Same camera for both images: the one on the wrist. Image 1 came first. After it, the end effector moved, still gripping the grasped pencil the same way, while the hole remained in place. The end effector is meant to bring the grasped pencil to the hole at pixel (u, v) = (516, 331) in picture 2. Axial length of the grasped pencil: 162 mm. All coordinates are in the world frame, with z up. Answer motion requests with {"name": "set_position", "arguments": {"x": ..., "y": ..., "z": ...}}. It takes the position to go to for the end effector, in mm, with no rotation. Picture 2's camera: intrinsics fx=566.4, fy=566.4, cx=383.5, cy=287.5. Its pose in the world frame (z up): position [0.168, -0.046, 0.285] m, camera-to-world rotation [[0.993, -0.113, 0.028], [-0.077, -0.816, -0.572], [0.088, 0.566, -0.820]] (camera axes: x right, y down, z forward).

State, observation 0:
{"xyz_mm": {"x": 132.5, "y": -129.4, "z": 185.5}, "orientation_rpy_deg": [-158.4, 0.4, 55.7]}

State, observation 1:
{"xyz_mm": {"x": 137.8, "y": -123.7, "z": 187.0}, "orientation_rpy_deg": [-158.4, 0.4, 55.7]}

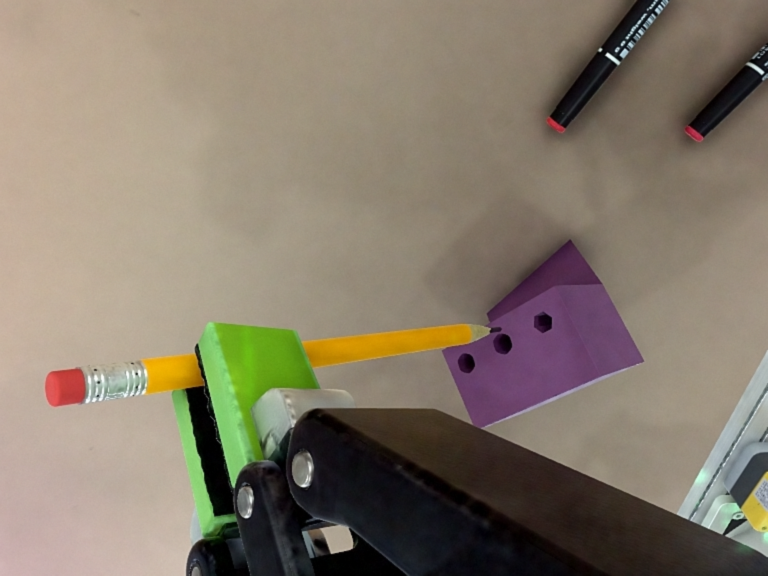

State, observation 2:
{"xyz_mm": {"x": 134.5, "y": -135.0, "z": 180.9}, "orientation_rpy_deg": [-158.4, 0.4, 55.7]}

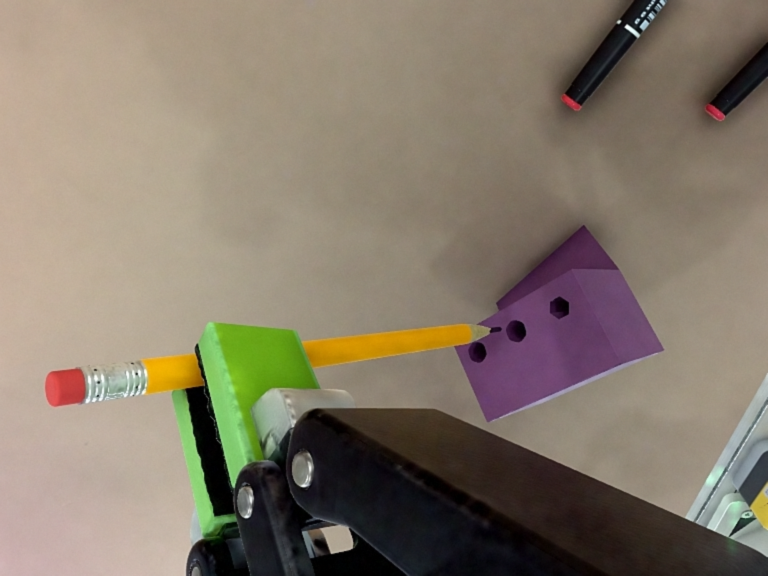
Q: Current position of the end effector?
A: {"x": 134.5, "y": -135.0, "z": 180.9}
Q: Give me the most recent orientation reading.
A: [-158.4, 0.4, 55.7]
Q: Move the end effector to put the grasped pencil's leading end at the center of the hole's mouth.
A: {"name": "set_position", "arguments": {"x": 140.0, "y": -135.3, "z": 183.0}}
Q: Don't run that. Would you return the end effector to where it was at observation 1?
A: {"name": "set_position", "arguments": {"x": 137.8, "y": -123.7, "z": 187.0}}
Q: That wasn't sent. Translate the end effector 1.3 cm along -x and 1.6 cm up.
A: {"name": "set_position", "arguments": {"x": 121.5, "y": -135.0, "z": 196.9}}
